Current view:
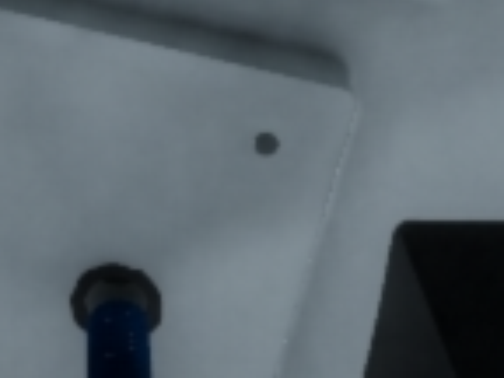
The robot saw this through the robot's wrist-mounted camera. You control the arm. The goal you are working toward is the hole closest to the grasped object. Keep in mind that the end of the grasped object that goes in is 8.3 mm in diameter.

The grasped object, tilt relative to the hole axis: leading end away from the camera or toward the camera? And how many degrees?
1° away
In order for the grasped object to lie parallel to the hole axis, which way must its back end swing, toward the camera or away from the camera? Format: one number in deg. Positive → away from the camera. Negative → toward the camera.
1
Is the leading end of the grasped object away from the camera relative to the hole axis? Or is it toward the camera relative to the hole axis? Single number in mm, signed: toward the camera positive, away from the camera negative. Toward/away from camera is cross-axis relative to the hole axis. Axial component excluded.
2.0
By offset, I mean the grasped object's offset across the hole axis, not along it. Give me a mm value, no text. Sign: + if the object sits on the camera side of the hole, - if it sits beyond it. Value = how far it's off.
2.0
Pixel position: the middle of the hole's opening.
(116, 304)
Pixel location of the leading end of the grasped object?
(117, 323)
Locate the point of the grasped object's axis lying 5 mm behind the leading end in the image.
(118, 349)
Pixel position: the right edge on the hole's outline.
(148, 306)
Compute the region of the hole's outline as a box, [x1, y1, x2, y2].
[84, 276, 147, 332]
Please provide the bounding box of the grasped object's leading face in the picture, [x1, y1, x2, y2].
[86, 296, 148, 351]
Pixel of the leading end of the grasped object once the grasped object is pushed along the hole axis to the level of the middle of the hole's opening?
(118, 292)
